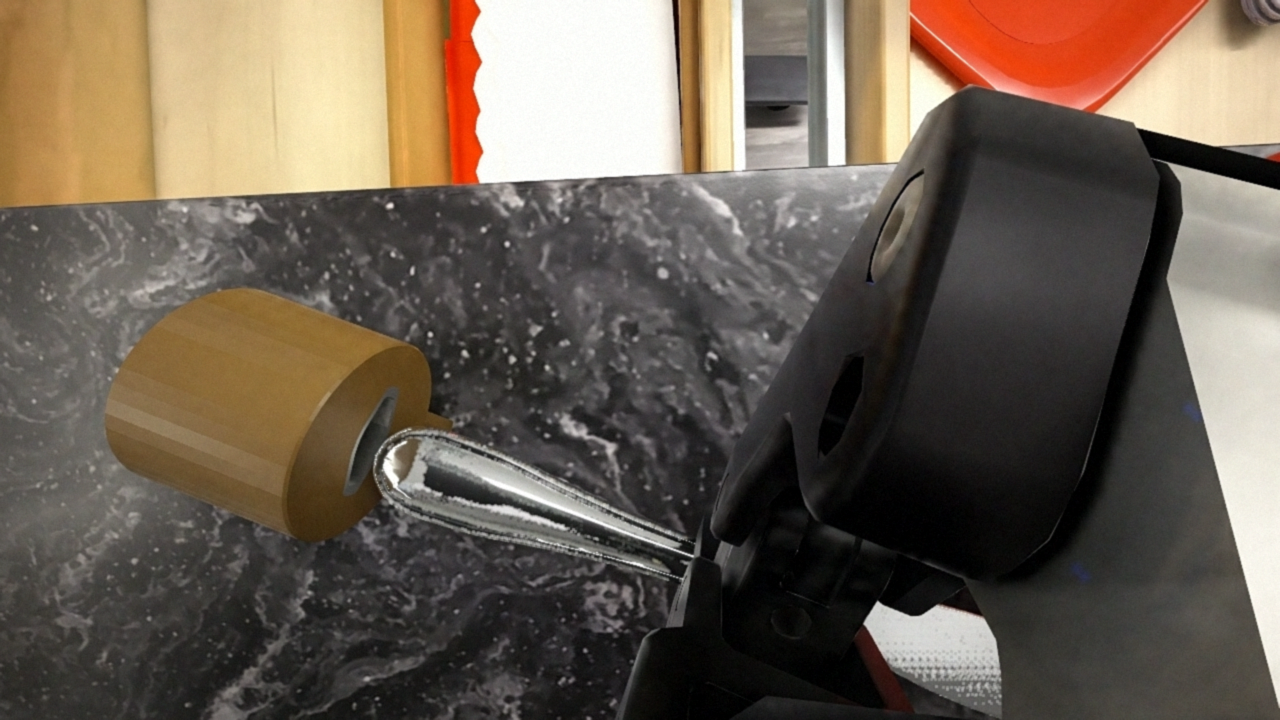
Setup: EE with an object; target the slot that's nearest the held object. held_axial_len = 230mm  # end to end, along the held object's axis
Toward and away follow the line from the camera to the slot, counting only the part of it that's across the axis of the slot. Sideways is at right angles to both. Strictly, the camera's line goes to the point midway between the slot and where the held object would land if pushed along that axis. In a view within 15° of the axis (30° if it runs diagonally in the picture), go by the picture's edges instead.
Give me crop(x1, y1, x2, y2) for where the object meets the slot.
crop(260, 320, 630, 690)
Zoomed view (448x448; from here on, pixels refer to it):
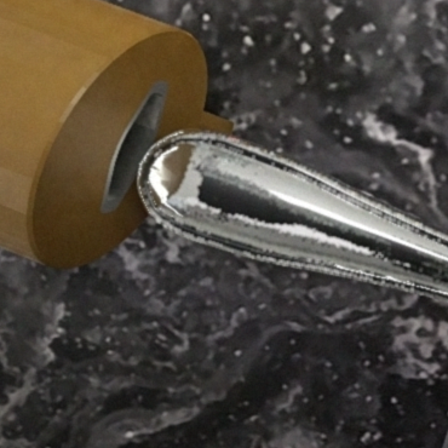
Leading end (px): (142, 162)
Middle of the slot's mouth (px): (135, 145)
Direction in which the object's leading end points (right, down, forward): [-0.95, -0.32, 0.00]
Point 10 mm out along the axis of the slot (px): (184, 164)
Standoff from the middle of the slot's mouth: 1.8 mm
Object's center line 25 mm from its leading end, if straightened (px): (263, 209)
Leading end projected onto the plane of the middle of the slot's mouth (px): (133, 159)
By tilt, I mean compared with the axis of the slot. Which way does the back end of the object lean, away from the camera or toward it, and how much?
Away from the camera, 3 degrees.
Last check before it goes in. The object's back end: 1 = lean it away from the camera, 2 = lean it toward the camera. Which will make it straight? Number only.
2
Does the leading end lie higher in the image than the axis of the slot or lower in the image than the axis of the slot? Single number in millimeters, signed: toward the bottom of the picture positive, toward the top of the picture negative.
2.4
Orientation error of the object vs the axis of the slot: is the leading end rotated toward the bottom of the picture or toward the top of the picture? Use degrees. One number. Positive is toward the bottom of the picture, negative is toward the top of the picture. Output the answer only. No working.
2
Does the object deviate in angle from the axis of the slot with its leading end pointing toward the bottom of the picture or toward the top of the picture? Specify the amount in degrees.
Down, 2 deg
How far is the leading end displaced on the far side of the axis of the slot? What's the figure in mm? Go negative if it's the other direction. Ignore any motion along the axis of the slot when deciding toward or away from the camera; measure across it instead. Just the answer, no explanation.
1.9
